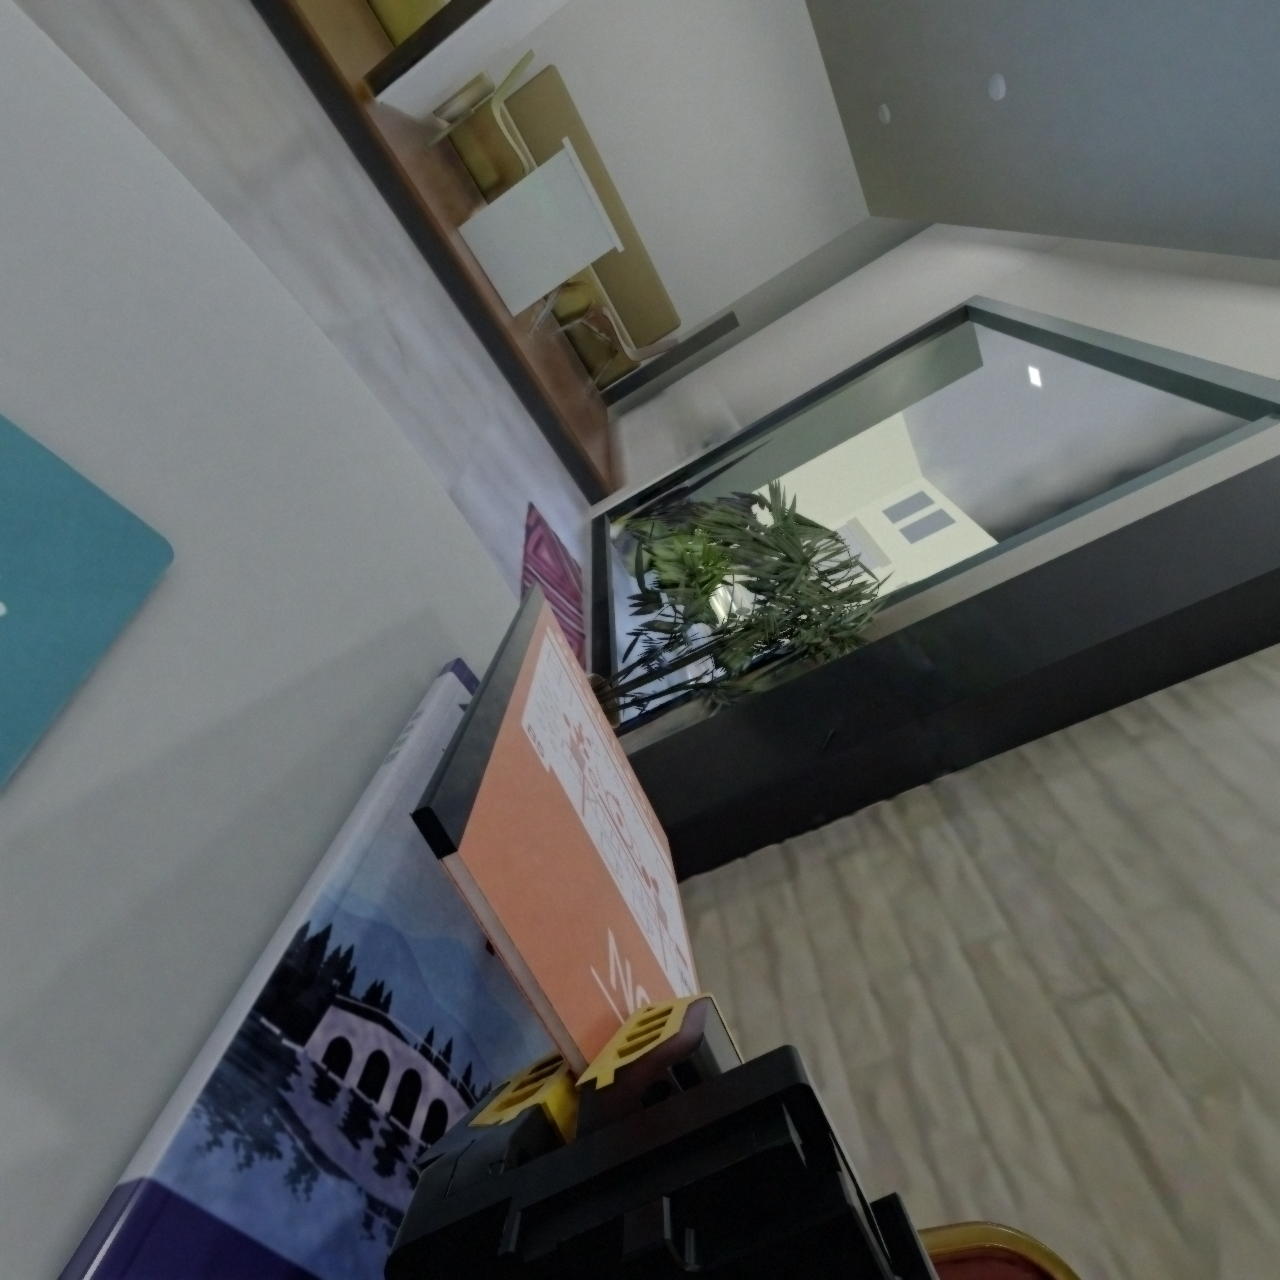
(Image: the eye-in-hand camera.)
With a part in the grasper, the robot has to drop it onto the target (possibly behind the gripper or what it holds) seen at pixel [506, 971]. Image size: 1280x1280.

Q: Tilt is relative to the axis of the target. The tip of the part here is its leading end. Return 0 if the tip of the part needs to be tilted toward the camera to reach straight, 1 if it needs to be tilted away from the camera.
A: 1
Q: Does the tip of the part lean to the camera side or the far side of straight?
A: It leans to the camera side, by 13°.
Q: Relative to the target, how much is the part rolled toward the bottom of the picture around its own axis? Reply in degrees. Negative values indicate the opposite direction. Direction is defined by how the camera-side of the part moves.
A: -8
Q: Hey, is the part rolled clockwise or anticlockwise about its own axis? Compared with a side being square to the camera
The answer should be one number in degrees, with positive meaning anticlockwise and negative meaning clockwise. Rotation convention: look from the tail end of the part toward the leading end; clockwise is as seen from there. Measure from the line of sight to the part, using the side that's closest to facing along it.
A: 29
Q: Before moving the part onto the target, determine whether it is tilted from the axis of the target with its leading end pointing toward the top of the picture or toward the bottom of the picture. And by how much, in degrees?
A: 2° down
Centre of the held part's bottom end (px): (605, 834)
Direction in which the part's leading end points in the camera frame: [-0.91, 0.42, 0.04]
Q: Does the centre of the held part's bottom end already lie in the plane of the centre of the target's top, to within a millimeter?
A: No
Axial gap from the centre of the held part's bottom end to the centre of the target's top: 64.9 mm
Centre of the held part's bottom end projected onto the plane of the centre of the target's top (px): (478, 888)
